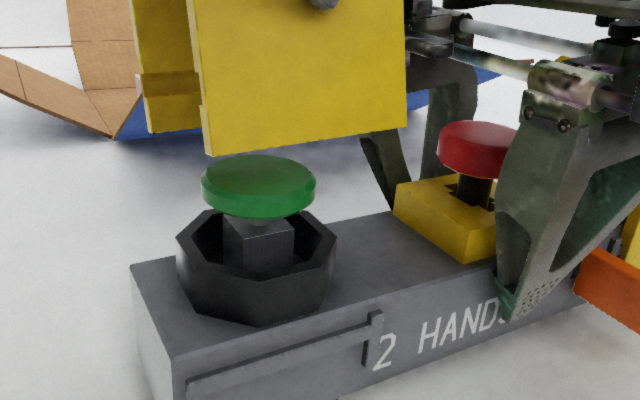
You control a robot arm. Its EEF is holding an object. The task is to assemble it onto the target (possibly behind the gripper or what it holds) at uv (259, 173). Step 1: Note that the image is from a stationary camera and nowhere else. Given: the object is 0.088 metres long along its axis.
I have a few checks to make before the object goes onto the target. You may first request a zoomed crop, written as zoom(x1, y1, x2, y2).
zoom(110, 0, 480, 370)
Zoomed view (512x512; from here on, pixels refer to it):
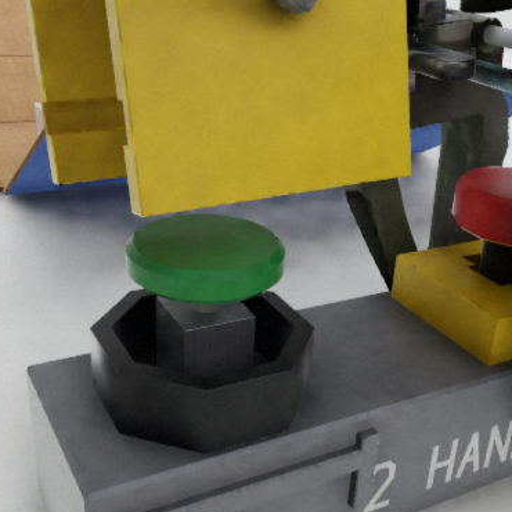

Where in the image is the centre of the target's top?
[206, 240]

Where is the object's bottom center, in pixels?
[216, 179]

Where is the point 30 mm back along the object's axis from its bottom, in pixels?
[200, 18]

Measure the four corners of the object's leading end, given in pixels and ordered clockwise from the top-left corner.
[52, 183], [260, 156], [412, 175], [142, 217]

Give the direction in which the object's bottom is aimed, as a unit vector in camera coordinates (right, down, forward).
[0.07, 0.96, 0.26]

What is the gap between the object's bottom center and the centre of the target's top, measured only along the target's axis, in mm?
12.5 mm

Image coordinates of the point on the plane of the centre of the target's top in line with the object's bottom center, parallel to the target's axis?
[214, 238]

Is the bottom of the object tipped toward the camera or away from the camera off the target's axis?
toward

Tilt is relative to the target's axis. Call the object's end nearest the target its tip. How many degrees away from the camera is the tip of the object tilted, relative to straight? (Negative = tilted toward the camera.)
-11°

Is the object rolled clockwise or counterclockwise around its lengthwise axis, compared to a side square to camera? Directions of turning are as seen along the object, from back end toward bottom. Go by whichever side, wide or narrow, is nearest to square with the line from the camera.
counterclockwise

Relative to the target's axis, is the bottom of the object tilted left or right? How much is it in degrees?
right, 7°

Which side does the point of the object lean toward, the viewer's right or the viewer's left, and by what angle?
The viewer's right, 7°

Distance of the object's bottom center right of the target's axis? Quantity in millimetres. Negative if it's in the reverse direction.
1.5
